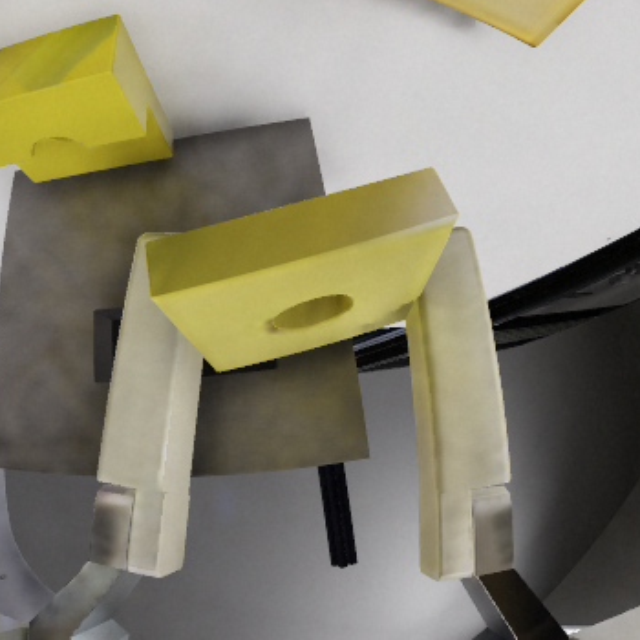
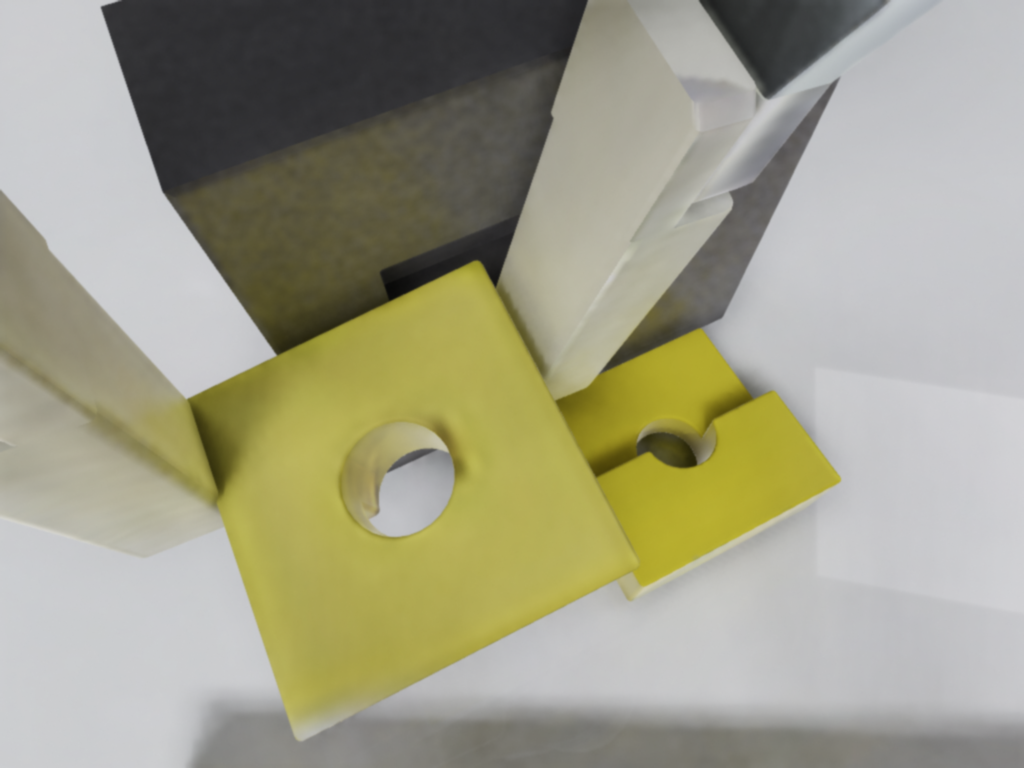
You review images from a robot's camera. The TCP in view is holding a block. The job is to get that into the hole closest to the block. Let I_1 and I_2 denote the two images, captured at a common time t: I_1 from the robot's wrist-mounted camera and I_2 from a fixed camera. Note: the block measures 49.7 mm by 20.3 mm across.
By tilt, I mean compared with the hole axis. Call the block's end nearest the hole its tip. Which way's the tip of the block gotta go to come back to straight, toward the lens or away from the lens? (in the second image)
Away

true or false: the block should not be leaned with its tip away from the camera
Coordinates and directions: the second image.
false

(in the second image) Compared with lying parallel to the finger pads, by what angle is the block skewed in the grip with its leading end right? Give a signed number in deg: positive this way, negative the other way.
-0.1

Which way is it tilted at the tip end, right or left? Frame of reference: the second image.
right

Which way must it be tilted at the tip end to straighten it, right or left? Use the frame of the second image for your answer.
left

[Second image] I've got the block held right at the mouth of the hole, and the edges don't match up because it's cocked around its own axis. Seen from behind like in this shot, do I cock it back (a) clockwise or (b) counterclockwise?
a

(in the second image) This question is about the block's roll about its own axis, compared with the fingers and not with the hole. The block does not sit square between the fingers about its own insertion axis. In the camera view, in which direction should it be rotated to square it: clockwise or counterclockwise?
Clockwise

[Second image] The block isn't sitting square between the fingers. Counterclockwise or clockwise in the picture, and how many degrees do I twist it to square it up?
Clockwise, 15.3°

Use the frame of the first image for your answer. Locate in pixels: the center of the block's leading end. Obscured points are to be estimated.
(303,311)

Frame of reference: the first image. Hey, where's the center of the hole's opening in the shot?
(178,339)

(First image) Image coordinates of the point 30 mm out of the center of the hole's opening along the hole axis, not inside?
(138,314)

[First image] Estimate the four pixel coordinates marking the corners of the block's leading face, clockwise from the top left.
(202,300), (381,252), (408,319), (217,373)

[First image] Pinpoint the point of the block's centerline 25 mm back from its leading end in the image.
(300,271)

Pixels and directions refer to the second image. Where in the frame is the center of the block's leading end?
(353,350)

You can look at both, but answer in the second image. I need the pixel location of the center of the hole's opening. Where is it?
(527,253)

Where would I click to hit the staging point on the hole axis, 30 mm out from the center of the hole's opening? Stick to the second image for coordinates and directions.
(615,391)

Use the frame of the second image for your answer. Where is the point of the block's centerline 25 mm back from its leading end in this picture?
(411,484)

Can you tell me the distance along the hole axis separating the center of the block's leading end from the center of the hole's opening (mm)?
2.8 mm

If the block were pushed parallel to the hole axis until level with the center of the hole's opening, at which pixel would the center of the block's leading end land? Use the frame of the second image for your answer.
(347,337)

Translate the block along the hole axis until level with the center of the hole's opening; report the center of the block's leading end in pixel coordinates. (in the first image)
(304,314)
